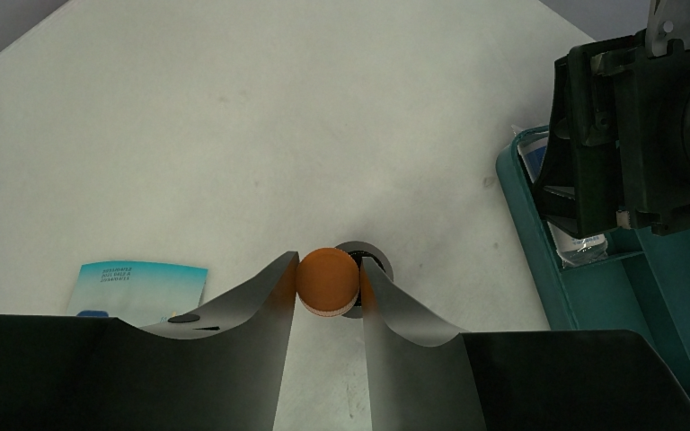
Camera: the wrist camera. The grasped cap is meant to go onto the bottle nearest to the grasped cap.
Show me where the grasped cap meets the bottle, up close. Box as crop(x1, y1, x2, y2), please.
crop(260, 210, 440, 390)
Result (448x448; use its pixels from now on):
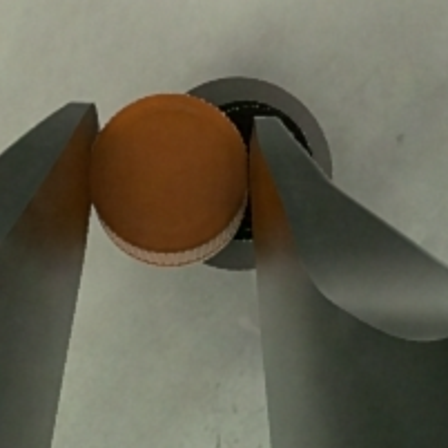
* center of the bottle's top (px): (252, 167)
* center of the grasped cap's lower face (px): (171, 189)
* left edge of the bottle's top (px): (191, 167)
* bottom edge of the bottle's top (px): (253, 230)
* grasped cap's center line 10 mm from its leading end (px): (169, 177)
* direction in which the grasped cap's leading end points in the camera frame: [-0.01, 0.41, 0.91]
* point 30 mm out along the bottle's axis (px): (270, 161)

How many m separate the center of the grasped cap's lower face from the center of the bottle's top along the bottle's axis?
Unclear when looking along the axis: roughly 0.000 to 0.016 m. A side view would help.
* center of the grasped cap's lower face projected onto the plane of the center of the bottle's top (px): (171, 189)
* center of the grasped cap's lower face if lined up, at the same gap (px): (254, 166)

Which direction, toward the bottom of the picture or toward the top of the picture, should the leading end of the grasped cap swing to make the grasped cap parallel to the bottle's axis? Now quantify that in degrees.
12 deg up

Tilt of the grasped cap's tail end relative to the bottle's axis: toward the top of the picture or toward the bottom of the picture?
up

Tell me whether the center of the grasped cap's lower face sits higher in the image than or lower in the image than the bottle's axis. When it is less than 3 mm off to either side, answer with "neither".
lower

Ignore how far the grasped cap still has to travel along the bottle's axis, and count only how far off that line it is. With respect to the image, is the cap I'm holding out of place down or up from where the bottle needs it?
down
